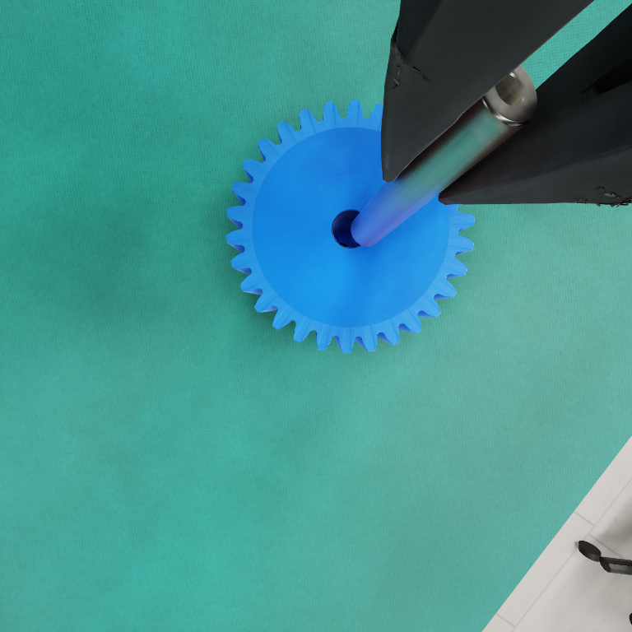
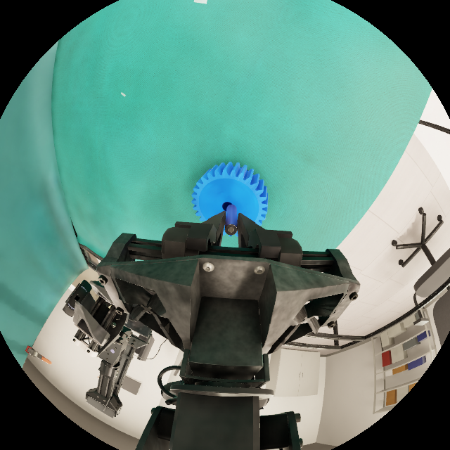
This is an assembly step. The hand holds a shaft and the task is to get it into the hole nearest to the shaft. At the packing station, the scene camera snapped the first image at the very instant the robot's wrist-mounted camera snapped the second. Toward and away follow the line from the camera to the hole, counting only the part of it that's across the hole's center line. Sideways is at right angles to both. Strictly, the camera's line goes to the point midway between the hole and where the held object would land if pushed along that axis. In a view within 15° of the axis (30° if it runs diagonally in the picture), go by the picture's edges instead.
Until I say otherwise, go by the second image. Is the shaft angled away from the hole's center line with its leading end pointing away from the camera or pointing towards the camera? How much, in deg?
14 degrees away

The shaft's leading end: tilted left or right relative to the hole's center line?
left

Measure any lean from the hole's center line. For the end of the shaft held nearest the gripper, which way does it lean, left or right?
right
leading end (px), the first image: (365, 231)
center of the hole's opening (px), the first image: (350, 228)
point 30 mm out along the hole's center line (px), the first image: (367, 192)
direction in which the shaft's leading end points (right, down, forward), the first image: [-0.24, 0.09, 0.97]
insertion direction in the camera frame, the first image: [0.00, -0.04, 1.00]
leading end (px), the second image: (231, 209)
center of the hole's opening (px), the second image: (227, 207)
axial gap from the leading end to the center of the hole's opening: 3.0 mm
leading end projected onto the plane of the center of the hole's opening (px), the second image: (232, 207)
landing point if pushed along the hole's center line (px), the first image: (363, 233)
